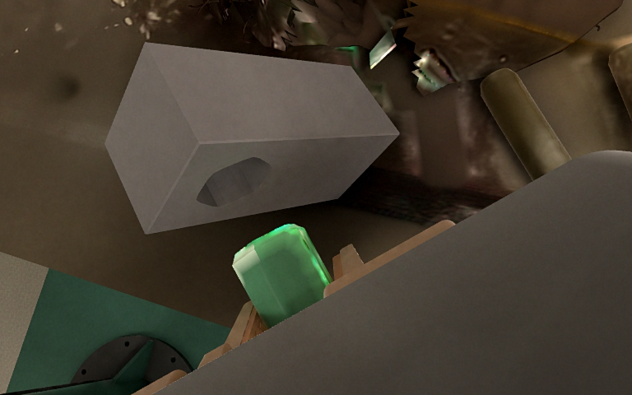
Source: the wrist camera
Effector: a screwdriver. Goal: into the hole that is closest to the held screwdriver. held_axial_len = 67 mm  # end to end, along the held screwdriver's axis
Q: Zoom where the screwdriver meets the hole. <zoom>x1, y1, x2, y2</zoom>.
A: <zoom>140, 140, 340, 340</zoom>
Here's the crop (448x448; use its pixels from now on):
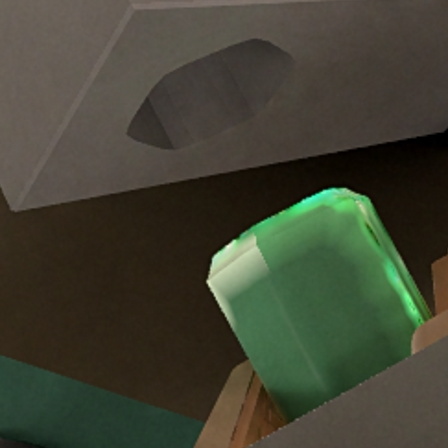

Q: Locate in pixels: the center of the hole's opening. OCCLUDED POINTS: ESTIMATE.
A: [213, 97]

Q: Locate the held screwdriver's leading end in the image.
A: [278, 216]

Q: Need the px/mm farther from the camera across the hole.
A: 3.2

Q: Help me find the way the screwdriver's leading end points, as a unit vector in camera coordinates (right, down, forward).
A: [-0.48, -0.86, 0.15]

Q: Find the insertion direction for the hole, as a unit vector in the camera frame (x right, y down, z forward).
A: [-0.49, -0.80, 0.34]

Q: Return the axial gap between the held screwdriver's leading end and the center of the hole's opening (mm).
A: 18.4 mm

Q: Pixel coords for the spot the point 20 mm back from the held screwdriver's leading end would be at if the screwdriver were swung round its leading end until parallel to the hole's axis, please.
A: [348, 344]

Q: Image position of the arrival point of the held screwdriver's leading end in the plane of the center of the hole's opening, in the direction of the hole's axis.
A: [219, 108]

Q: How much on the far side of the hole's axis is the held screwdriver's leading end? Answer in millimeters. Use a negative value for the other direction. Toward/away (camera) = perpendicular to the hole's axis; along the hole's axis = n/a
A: 4.2

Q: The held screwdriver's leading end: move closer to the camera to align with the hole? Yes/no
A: yes

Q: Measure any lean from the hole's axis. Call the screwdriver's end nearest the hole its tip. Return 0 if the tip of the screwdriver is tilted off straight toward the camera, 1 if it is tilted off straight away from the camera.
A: 0

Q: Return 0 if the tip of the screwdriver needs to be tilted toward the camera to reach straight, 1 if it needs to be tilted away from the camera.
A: 1
